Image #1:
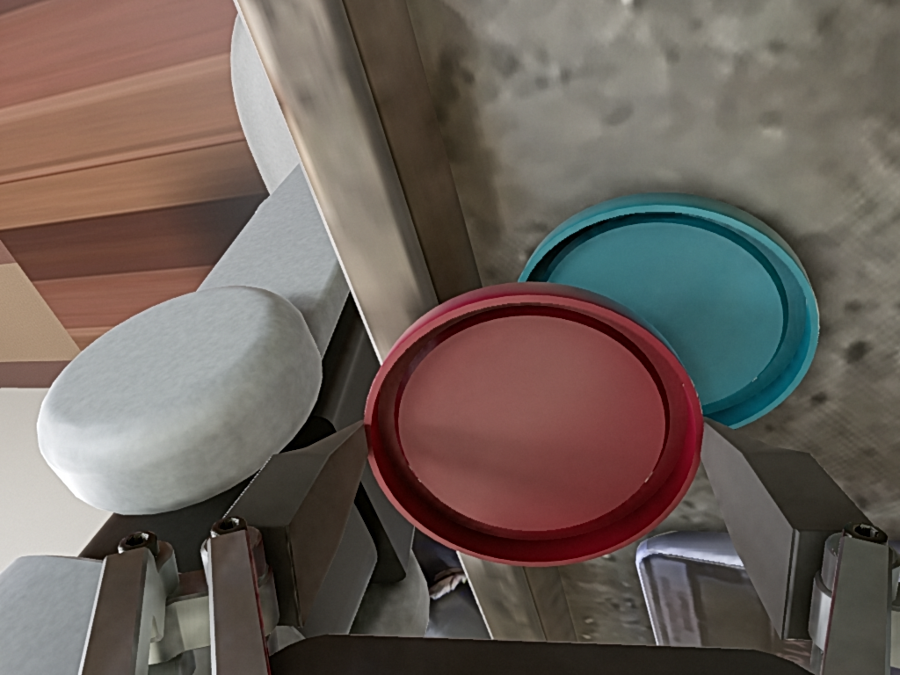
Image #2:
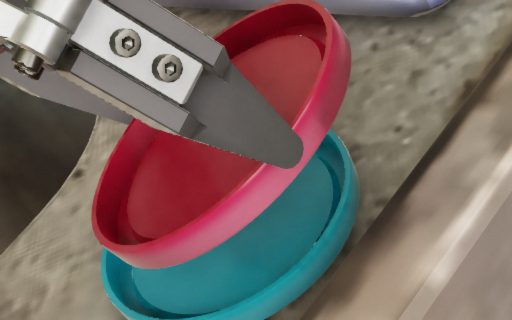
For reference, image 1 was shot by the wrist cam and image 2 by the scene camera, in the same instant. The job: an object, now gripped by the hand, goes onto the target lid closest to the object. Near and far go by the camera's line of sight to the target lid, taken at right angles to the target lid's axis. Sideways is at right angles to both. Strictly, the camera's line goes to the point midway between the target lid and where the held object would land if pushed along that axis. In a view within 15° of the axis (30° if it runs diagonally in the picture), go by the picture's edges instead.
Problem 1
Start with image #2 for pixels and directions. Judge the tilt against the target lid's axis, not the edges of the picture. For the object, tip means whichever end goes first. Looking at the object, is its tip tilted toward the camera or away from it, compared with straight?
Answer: toward

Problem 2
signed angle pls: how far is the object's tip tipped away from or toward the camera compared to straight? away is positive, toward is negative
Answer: -8.5°

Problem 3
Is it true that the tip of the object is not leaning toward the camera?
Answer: No

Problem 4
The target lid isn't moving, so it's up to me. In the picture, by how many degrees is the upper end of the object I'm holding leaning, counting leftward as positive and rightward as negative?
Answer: 12.7°

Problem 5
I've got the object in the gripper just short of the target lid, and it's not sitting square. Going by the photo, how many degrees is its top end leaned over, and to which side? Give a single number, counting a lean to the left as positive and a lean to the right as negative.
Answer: 12.7°

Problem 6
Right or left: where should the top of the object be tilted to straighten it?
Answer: right

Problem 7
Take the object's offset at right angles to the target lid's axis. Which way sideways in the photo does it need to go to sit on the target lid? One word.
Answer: left

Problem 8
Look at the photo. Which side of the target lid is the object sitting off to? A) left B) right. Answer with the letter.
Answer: B

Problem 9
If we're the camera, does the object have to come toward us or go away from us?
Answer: away from us
